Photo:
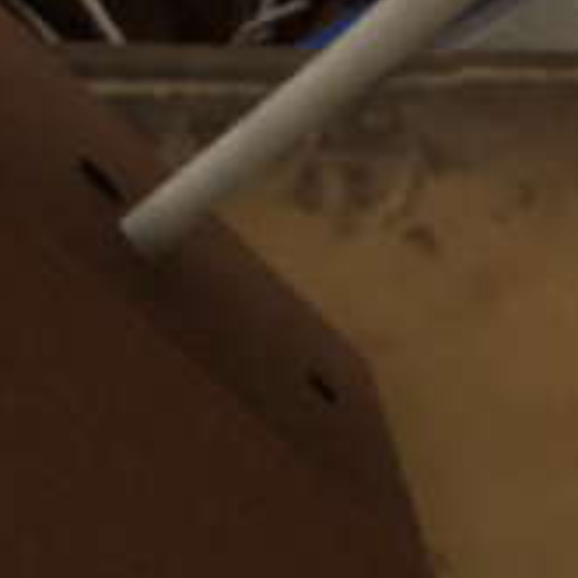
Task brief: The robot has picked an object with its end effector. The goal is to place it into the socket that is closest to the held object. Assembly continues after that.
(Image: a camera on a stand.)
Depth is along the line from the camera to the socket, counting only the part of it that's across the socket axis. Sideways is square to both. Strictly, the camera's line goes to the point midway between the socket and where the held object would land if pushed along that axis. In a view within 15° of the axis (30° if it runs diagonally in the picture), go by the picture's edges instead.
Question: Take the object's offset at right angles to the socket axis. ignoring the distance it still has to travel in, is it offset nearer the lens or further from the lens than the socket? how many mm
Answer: nearer the lens, 9.7 mm
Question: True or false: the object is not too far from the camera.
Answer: True
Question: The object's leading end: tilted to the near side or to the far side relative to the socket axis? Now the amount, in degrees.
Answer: 7° to the near side
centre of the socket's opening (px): [101, 181]
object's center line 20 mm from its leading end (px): [296, 107]
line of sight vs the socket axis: 75°
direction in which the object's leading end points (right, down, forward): [-0.79, 0.61, 0.11]
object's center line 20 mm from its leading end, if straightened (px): [287, 100]
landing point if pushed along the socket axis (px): [127, 248]
